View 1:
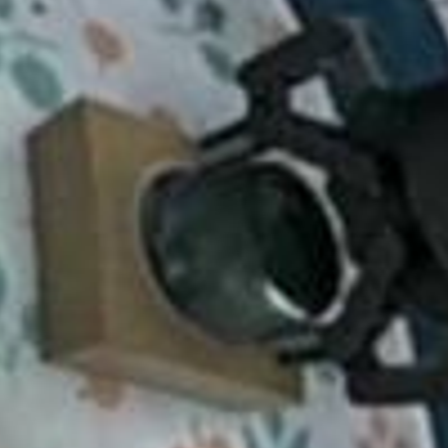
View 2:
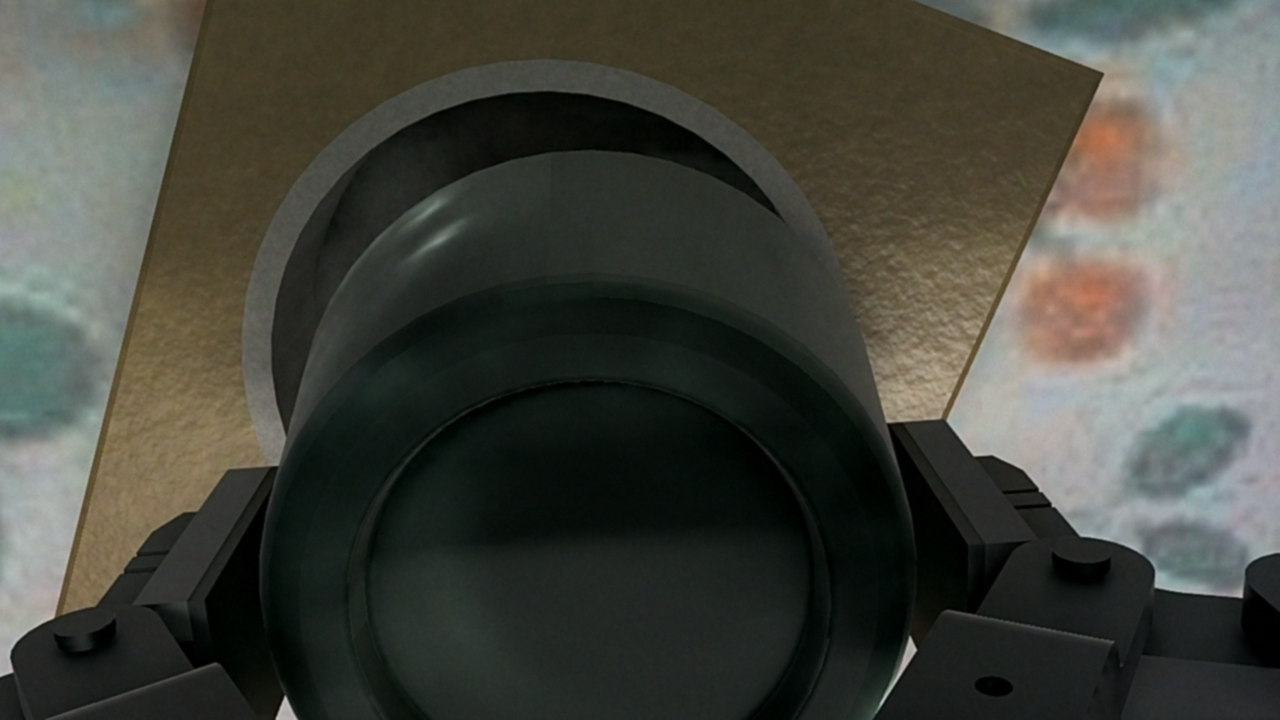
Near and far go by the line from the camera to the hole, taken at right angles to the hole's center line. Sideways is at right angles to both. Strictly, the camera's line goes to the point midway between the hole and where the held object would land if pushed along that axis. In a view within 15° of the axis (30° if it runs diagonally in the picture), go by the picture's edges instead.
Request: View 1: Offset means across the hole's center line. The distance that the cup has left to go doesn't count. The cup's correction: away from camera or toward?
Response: Away from the camera.
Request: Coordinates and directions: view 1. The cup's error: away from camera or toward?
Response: Toward the camera.
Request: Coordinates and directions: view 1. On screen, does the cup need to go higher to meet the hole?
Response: Yes
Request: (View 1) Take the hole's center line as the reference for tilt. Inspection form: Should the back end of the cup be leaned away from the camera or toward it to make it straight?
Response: The back end should be leaned 2° toward the camera.
